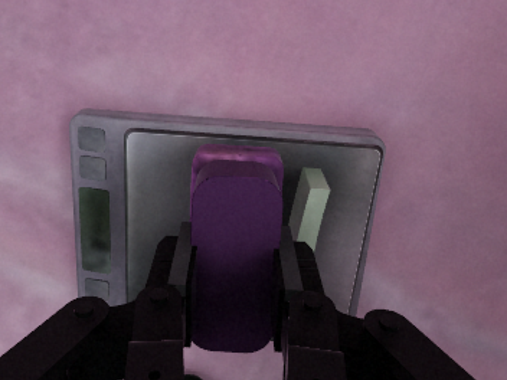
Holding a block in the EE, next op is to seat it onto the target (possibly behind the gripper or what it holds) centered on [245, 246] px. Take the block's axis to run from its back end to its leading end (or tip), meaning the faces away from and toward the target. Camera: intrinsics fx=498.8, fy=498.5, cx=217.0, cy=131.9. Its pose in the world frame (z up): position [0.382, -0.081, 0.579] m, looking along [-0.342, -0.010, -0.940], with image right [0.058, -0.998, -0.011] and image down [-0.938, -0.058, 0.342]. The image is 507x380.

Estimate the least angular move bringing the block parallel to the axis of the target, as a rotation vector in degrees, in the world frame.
[1, -9, 0]
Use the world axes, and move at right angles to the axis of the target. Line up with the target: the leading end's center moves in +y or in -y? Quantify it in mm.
5.9 mm -y
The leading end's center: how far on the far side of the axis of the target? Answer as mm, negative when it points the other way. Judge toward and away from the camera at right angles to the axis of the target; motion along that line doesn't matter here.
-16.6
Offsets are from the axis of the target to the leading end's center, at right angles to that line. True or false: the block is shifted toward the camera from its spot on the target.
True
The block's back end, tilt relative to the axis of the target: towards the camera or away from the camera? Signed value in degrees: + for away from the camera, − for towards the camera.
-9
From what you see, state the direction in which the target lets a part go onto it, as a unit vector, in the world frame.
[0.00, 0.00, -1.00]
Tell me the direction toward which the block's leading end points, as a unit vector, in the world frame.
[-0.16, -0.02, -0.99]
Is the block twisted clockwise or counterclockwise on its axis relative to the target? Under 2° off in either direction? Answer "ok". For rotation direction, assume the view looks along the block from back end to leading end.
ok
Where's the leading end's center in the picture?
[234, 222]
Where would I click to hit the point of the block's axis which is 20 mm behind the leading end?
[234, 242]
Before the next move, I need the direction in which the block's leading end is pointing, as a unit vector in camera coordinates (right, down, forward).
[0.03, -0.18, 0.98]
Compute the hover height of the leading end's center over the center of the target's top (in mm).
7.8
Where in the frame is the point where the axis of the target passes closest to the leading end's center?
[245, 257]
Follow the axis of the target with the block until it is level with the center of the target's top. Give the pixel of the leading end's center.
[233, 212]
